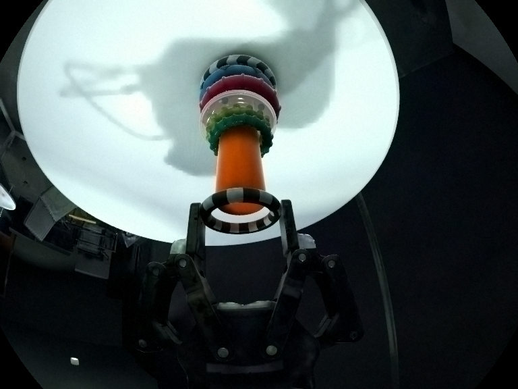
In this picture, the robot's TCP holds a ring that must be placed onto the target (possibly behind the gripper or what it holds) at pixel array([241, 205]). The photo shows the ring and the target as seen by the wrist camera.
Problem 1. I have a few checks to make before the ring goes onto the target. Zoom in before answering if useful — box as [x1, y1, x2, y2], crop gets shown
[180, 160, 300, 280]
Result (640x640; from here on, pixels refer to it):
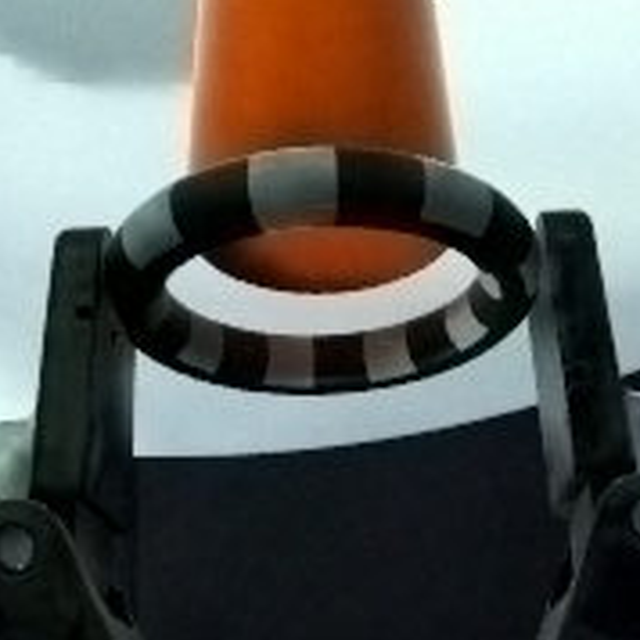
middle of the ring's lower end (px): (321, 258)
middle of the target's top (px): (325, 240)
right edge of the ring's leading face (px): (525, 248)
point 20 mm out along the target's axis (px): (331, 369)
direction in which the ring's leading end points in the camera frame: [-0.09, -0.84, 0.54]
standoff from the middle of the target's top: 4.6 mm
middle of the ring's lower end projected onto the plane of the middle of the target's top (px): (319, 230)
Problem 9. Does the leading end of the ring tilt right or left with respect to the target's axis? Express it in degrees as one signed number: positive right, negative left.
0
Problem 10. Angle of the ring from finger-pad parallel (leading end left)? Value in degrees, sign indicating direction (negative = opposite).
1
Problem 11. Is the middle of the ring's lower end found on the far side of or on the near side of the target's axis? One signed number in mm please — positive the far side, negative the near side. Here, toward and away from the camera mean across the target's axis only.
-2.9
